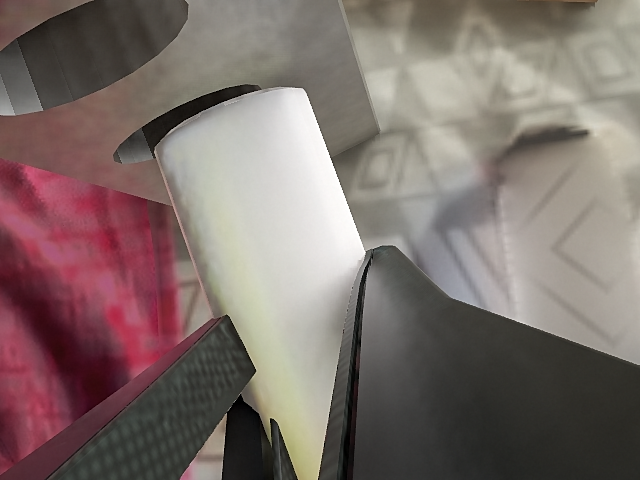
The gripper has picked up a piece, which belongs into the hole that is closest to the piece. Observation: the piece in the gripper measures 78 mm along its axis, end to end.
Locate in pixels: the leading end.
(226, 115)

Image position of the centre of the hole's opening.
(187, 125)

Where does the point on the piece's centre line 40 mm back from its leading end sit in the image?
(316, 364)

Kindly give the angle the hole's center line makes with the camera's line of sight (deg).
65 deg

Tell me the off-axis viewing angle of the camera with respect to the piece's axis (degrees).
70 deg

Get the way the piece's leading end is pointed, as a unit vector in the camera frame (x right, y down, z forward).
[-0.34, -0.94, 0.07]

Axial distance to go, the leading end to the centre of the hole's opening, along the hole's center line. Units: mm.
2.5 mm

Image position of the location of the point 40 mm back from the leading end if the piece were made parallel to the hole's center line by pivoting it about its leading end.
(332, 360)

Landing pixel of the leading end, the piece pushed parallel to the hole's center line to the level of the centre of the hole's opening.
(220, 101)

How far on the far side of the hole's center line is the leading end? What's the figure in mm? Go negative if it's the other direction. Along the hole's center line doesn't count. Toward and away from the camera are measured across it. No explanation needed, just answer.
-3.9

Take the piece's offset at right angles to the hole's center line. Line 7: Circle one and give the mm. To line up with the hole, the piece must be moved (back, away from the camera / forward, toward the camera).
Back, away from the camera, 3.9 mm

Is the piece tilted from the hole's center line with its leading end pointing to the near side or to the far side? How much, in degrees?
Near side, 5 deg

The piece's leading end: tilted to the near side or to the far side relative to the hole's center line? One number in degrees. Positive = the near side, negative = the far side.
+5
